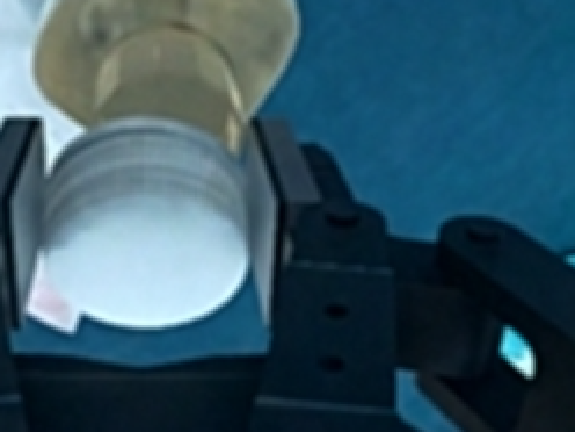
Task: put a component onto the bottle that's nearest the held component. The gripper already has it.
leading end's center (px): [145, 193]
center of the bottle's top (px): [167, 138]
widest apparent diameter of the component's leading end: 200 px
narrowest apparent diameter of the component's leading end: 144 px
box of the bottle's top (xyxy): [90, 69, 244, 201]
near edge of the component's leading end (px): [143, 115]
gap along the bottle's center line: 19.3 mm
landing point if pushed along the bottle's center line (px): [145, 140]
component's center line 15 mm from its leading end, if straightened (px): [145, 242]

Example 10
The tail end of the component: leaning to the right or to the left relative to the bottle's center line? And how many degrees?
0°

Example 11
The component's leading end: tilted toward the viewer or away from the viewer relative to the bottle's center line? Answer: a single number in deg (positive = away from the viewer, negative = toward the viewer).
-10
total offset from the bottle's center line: 4.6 mm
